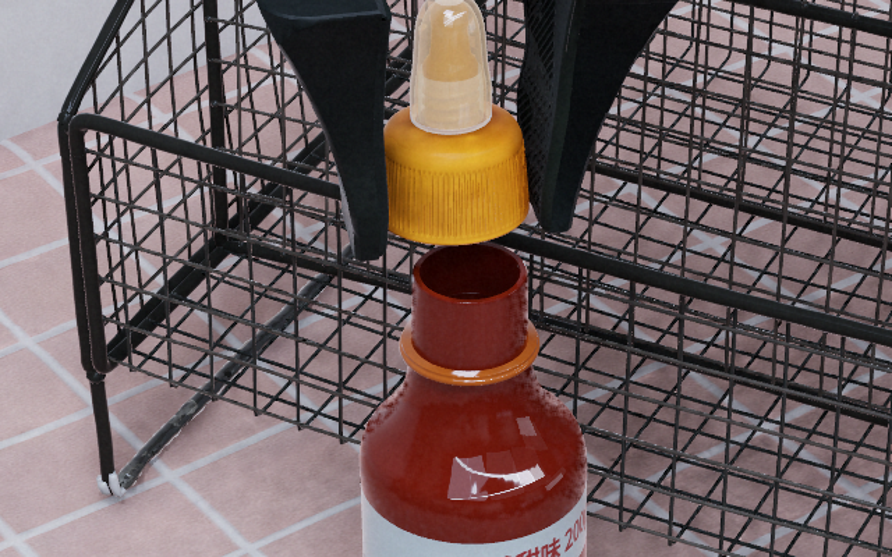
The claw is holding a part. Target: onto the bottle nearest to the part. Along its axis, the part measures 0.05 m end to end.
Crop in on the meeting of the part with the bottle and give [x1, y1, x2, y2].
[120, 0, 650, 530]
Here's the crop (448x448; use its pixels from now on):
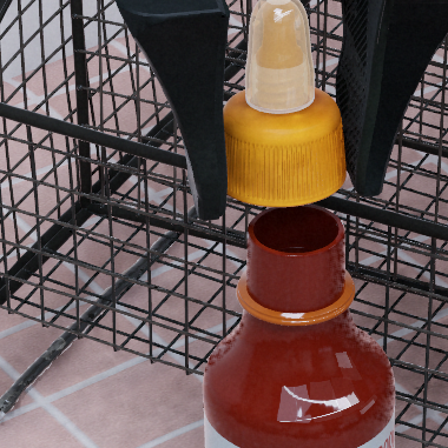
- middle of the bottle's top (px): [296, 229]
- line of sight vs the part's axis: 62.6°
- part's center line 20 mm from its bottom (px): [279, 105]
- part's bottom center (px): [281, 177]

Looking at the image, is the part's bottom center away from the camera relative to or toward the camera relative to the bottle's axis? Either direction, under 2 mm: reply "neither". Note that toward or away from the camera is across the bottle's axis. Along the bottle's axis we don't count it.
away

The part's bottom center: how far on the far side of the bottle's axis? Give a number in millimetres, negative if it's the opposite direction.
+4.7
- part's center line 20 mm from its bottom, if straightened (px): [280, 109]

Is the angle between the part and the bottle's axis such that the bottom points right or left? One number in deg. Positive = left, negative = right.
-0.8

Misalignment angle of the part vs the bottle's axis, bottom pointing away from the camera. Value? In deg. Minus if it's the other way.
-4.9
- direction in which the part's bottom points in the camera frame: [0.03, 0.88, 0.48]
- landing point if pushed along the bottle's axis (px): [281, 219]
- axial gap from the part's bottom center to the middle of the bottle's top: 12.3 mm
